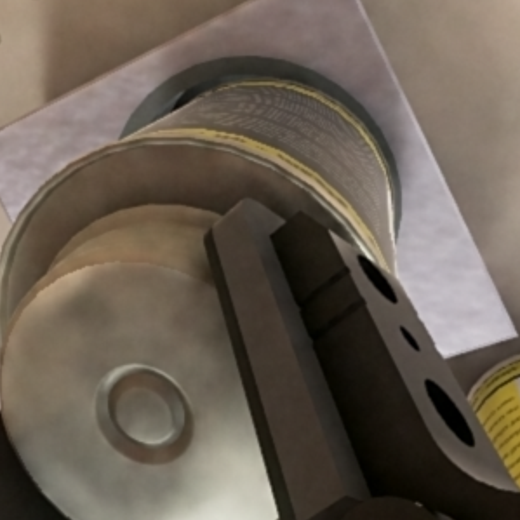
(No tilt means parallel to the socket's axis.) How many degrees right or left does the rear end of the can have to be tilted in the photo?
4° right.

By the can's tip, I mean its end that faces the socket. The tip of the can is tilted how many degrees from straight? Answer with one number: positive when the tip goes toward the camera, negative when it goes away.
-2°

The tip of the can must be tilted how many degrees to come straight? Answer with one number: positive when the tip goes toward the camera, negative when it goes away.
+2°

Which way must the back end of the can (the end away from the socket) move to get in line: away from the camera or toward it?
Away from the camera

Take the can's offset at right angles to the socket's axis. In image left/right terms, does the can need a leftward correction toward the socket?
Yes

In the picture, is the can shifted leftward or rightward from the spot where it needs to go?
It's shifted rightward.

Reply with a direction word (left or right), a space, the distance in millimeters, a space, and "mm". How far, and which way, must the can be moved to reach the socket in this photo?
left 4 mm

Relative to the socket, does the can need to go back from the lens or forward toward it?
Back from the lens, 5 mm.

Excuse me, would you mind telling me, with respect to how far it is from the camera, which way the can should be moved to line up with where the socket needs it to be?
Farther from the camera
